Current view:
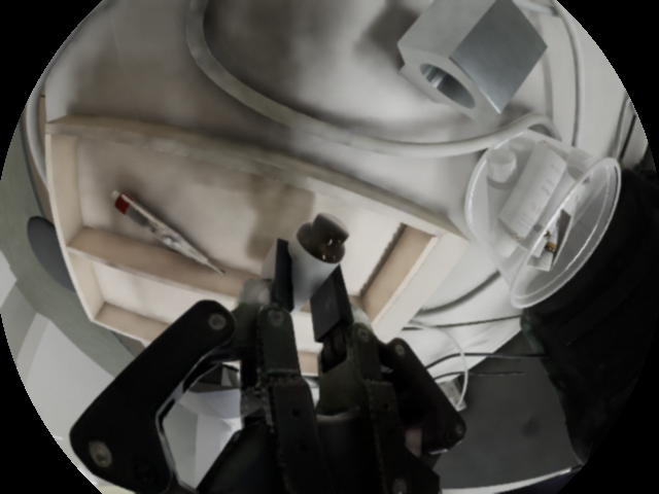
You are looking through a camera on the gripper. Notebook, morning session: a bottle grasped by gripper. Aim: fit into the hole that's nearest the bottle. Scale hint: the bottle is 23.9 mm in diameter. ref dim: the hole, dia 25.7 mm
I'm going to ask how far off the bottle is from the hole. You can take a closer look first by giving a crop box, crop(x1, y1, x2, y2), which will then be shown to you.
crop(190, 0, 580, 390)
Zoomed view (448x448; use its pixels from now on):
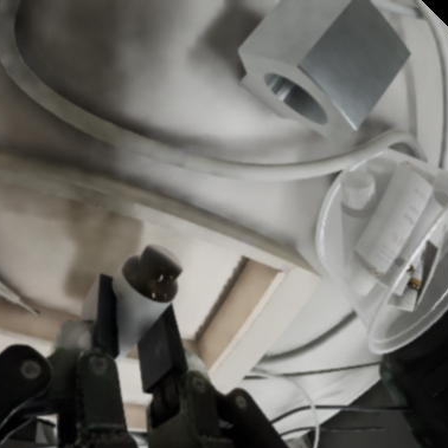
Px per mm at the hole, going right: 3.1
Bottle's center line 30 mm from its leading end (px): (126, 311)
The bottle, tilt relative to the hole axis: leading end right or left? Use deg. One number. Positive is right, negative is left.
-1
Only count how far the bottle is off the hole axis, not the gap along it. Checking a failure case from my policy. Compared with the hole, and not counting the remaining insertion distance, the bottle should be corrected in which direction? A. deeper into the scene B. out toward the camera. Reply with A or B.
A
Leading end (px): (164, 258)
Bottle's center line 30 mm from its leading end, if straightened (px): (126, 309)
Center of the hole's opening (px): (295, 98)
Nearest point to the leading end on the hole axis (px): (172, 256)
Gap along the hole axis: 73.3 mm
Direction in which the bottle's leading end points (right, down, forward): [0.52, -0.70, -0.49]
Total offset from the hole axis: 6.2 mm
